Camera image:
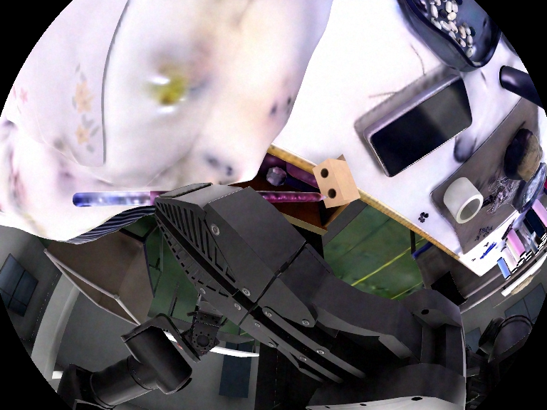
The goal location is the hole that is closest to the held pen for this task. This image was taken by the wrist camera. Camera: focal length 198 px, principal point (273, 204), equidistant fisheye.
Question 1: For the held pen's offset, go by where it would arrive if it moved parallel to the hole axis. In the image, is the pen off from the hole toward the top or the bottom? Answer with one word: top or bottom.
bottom
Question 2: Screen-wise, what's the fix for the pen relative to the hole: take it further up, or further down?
Take it further up on the screen.
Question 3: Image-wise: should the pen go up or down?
Up
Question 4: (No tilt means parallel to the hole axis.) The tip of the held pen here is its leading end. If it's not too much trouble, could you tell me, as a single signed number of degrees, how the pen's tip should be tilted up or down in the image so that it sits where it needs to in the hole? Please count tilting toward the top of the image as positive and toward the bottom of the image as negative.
+4°
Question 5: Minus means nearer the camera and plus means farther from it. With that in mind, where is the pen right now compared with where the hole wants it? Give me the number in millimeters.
+2.3 mm
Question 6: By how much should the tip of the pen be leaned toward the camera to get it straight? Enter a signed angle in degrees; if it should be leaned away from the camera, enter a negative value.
-4°
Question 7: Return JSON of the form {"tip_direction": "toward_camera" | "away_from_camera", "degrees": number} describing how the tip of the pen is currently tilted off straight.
{"tip_direction": "toward_camera", "degrees": 4}
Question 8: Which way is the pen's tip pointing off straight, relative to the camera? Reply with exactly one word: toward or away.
toward
